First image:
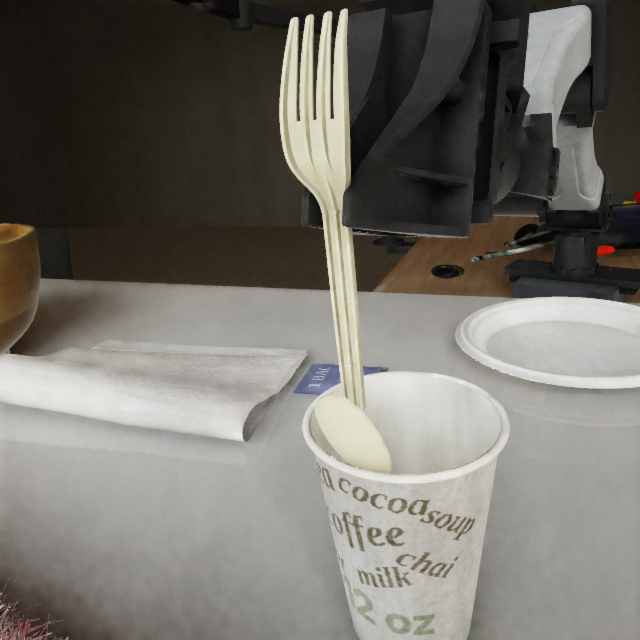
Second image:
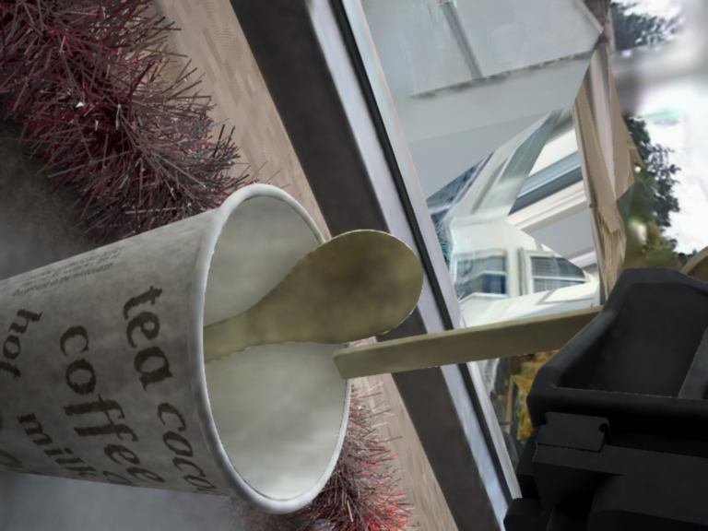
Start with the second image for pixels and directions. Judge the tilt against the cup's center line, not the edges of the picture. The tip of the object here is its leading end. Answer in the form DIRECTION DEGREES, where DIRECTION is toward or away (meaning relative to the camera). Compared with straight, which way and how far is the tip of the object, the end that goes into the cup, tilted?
toward 3

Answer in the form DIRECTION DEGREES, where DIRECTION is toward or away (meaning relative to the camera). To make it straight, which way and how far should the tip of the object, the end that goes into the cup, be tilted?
away 3

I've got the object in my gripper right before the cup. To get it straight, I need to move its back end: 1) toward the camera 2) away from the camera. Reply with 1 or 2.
1

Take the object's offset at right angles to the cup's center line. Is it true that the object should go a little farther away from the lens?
No

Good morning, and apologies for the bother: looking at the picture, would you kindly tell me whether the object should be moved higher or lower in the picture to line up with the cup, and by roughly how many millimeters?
Higher, by 8 mm

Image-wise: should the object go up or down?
Up

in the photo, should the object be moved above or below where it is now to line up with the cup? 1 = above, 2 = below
1

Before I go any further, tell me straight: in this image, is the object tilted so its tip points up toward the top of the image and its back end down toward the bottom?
No

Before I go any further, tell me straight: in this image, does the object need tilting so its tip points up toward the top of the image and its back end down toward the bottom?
Yes
